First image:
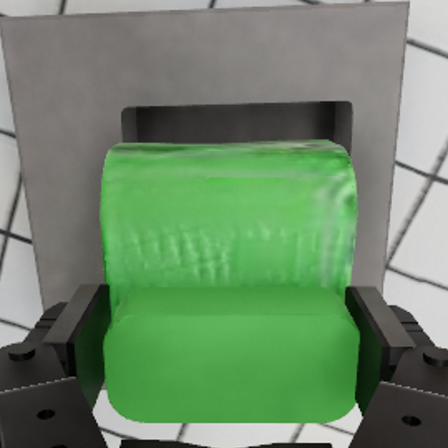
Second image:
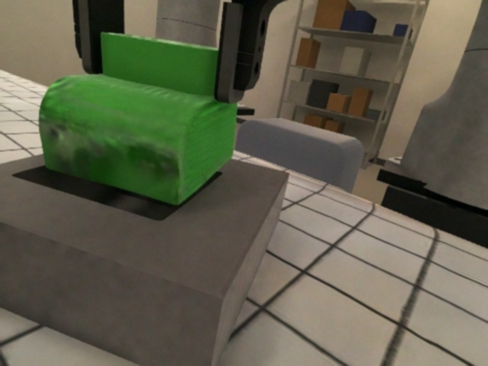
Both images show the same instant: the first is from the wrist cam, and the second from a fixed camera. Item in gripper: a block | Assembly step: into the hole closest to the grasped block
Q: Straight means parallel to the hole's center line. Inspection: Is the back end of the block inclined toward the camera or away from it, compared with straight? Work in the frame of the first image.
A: The back end is inclined 5° toward the camera.
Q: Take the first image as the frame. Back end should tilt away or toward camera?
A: away
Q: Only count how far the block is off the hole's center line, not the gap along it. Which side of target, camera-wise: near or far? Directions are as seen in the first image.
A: Far.
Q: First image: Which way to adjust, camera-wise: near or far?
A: Near.
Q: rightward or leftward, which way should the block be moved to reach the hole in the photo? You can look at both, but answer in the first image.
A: rightward
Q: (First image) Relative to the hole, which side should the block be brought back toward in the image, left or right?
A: Right
